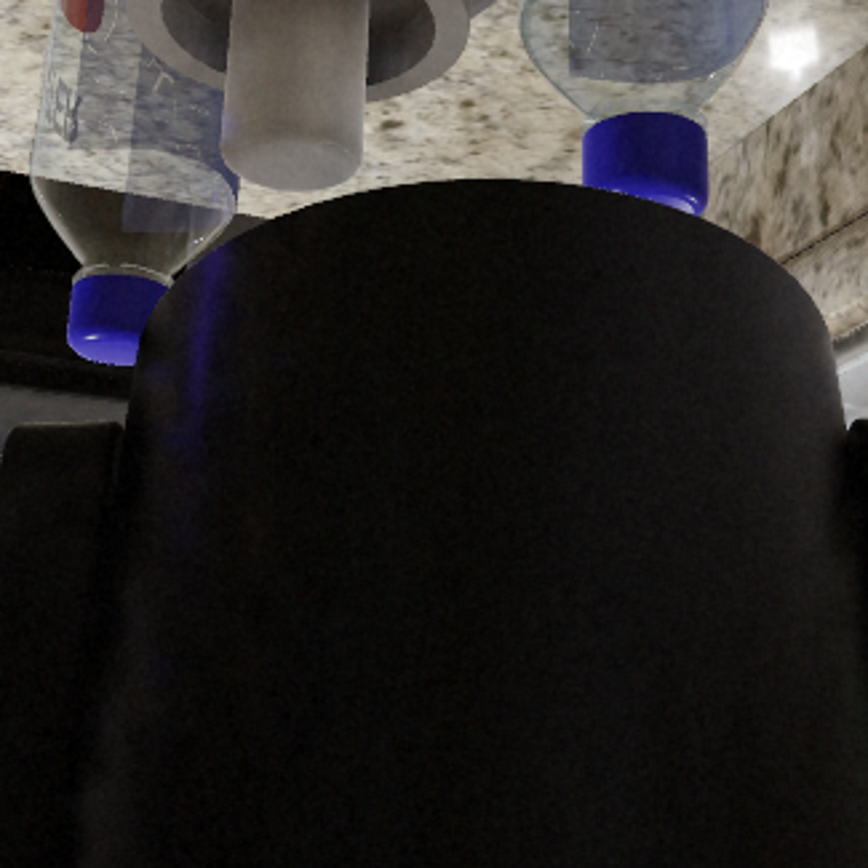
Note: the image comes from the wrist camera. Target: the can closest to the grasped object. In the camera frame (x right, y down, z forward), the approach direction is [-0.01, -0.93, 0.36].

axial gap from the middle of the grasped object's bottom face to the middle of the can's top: 2.3 cm
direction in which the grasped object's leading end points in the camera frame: [-0.03, -0.81, 0.59]
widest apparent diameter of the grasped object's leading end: 697 px
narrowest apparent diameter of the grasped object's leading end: 375 px
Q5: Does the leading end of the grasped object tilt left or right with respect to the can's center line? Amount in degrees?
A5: 0°
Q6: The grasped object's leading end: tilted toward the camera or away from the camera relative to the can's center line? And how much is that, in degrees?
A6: away, 15°
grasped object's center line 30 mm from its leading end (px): (491, 801)
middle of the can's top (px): (291, 167)
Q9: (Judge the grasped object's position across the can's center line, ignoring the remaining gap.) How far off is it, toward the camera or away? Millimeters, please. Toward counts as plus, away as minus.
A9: +9 mm
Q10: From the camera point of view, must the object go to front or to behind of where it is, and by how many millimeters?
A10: To behind, 9 mm
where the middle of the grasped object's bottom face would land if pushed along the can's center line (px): (490, 128)
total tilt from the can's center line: 15°
